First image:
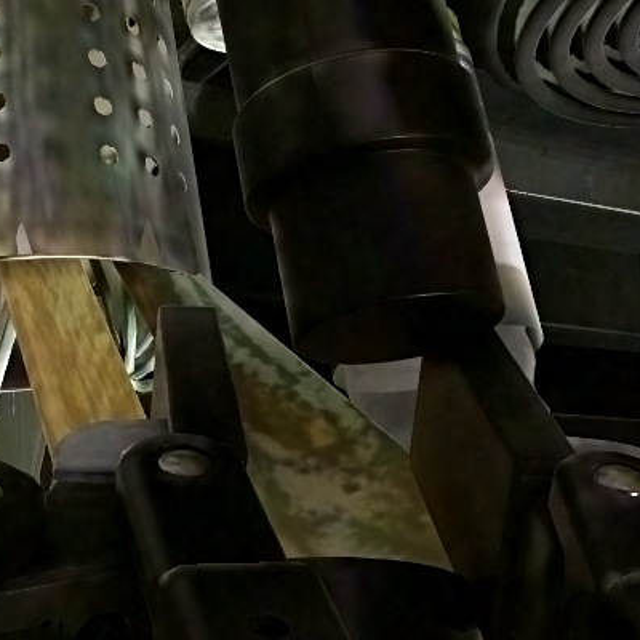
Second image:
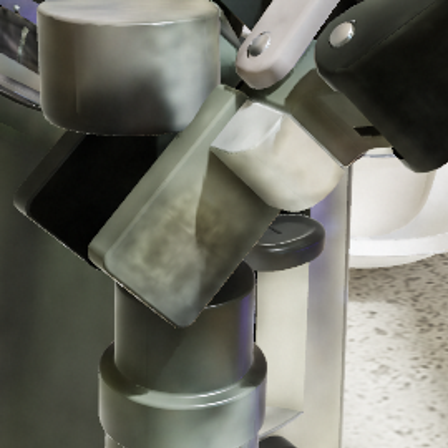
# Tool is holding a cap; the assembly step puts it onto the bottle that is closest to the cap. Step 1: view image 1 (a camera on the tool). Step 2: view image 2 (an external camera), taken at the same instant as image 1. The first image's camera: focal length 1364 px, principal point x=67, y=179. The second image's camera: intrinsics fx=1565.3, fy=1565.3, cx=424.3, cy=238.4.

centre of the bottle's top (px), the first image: x=399, y=332
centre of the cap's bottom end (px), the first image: x=335, y=584
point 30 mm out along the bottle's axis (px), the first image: x=456, y=599
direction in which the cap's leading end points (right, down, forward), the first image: [0.04, -0.89, 0.46]
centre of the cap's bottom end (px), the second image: x=131, y=115
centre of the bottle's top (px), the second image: x=185, y=274
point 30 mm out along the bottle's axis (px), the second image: x=189, y=116
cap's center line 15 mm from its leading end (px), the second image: x=129, y=29
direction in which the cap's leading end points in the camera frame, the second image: [-0.04, 0.95, 0.31]
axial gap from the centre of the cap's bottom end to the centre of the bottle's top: 27 mm
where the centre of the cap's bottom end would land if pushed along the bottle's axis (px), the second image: x=131, y=252
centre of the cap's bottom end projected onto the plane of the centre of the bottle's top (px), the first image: x=294, y=355
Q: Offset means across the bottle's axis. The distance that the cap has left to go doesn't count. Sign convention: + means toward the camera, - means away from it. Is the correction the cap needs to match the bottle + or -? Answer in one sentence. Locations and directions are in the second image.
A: The correction is +.
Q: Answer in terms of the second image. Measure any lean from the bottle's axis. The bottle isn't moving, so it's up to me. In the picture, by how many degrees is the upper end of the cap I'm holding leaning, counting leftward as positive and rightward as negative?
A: 2°
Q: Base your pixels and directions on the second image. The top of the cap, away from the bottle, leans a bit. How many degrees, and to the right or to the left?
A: 2° to the left
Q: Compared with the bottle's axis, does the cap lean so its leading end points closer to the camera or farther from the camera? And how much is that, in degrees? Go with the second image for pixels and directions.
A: closer, 8°
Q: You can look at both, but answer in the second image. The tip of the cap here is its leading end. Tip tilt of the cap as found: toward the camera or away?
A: As found, the tip is tilted 8° toward the camera.
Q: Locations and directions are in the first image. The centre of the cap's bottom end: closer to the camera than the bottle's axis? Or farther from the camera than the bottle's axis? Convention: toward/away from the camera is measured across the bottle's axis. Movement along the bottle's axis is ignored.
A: farther
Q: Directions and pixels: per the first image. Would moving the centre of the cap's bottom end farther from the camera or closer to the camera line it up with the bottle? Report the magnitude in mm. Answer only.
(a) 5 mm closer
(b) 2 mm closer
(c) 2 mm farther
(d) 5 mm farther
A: b
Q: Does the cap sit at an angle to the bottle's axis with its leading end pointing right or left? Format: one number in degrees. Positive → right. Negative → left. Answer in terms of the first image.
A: 7
